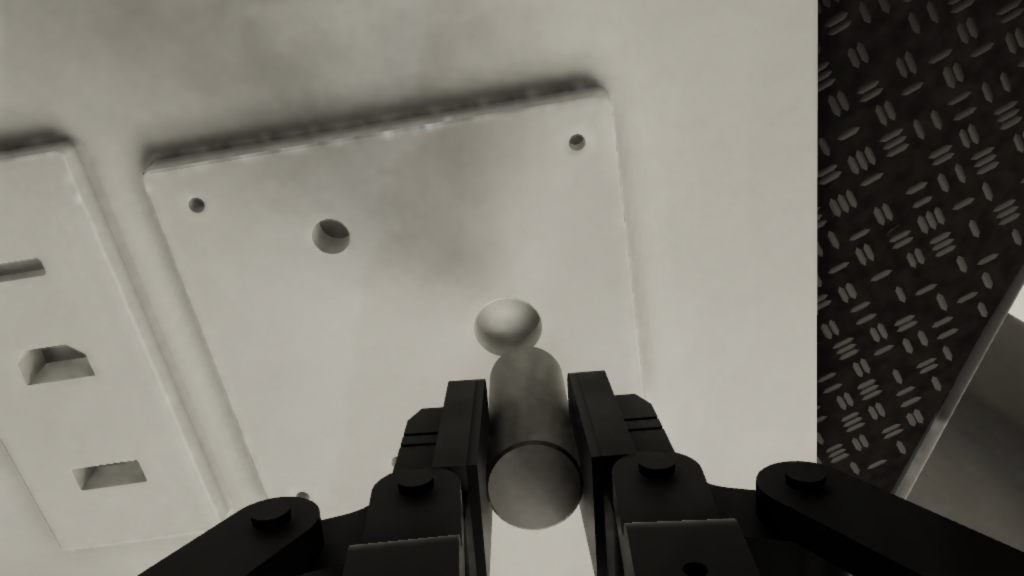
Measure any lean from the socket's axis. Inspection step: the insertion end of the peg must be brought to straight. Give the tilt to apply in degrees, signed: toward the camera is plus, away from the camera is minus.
13°
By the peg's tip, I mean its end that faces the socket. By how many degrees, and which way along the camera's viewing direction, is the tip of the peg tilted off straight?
13° away from the camera
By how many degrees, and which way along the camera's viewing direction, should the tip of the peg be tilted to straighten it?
13° toward the camera
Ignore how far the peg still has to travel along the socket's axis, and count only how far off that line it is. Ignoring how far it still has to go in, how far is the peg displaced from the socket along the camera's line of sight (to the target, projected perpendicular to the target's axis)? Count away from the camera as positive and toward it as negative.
-4.2 mm
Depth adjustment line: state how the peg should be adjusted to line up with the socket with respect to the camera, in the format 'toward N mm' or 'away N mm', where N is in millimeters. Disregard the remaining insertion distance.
away 4.2 mm
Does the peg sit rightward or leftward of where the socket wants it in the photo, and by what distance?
Rightward, 4.1 mm
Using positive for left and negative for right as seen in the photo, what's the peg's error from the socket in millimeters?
-4.1 mm
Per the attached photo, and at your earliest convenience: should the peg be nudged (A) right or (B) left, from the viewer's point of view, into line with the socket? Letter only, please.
B
